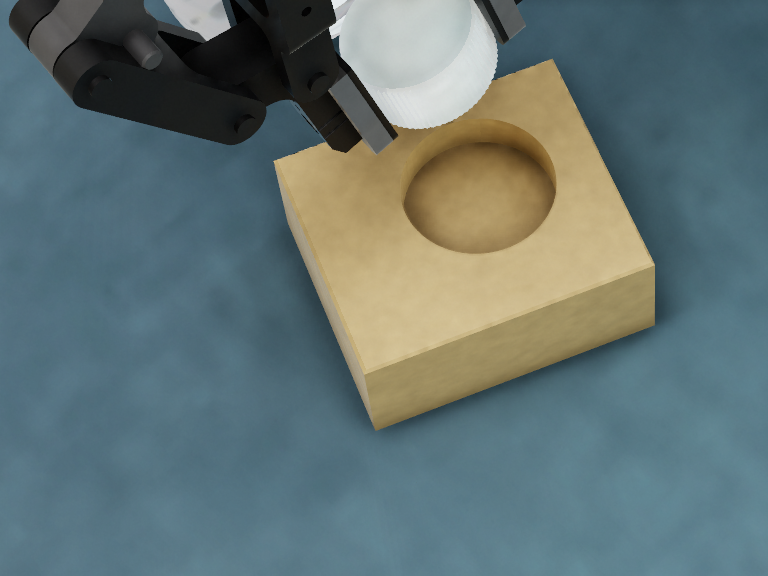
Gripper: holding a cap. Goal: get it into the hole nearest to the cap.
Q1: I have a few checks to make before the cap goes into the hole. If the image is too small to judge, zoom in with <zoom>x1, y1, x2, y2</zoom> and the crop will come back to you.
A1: <zoom>280, 0, 630, 350</zoom>
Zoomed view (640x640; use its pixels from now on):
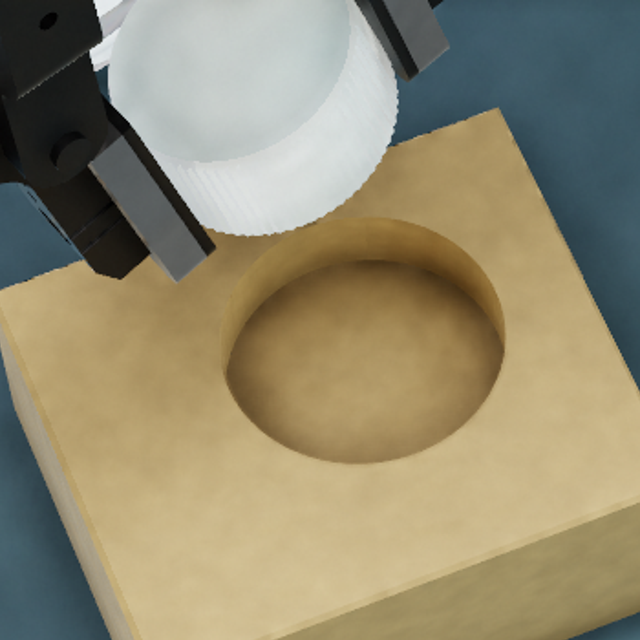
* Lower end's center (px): [273, 121]
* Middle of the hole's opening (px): [362, 338]
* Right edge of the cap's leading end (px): [398, 89]
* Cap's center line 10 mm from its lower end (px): [248, 81]
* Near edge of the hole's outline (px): [376, 463]
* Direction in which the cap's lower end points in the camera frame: [0.32, 0.43, 0.84]
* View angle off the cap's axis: 36°
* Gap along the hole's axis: 31.3 mm
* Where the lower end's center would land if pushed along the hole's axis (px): [290, 253]
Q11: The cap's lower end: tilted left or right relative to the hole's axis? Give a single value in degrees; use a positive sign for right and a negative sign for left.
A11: +14
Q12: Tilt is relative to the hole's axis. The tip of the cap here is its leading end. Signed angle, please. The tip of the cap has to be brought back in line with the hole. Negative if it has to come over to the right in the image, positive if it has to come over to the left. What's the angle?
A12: 14°
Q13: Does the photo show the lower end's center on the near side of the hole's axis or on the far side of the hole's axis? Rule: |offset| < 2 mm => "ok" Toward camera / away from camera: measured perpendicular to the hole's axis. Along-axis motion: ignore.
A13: Far side
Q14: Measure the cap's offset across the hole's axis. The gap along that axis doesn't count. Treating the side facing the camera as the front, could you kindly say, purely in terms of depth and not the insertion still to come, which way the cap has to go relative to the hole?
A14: Toward the front
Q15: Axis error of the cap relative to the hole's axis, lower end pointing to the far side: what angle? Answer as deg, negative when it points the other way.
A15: 0
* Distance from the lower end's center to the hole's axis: 16.2 mm
